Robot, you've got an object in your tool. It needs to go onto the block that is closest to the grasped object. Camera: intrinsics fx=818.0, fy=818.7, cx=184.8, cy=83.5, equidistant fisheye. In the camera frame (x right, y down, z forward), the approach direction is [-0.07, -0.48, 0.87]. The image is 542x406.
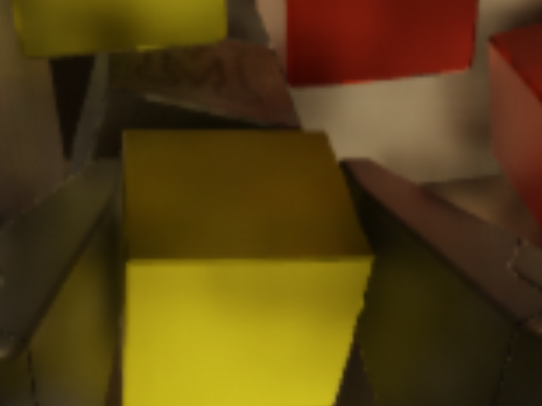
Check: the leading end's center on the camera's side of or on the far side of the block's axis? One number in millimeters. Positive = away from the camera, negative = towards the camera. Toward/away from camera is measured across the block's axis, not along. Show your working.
Leading end at (217, 209), block at (181, 191)
Gap along the axis ≈ 1.2 mm
Pushed straight on, it lands at (217, 204)
Its miss has a component of 18.2 px away from the camera
Scale that way ≈ 5.33 px/mm
Offset = 18.2 / 5.33 = 3.4 mm
Answer: 3.4
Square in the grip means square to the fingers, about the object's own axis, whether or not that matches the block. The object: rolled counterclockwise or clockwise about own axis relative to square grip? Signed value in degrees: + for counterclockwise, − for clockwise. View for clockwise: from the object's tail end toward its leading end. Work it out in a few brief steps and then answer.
Across its leading end, its midline runs from (120, 209) to (312, 208)
Square in the fingers, that would run from (120, 213) to (312, 204)
So it's rolled about 3° clockwise
Answer: -3
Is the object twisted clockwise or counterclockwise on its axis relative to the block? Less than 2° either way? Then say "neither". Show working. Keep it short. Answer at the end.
Across its leading end, its midline runs from (120, 209) to (312, 208)
Matched to the block, that would run from (123, 192) to (306, 224)
So it's rolled about 13° counterclockwise
Answer: counterclockwise
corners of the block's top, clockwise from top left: (106, 86), (307, 130), (243, 278), (63, 246)
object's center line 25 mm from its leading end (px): (239, 333)
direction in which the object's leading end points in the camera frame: [-0.08, -0.50, 0.86]
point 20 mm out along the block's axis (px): (191, 282)
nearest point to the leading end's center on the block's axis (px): (181, 196)
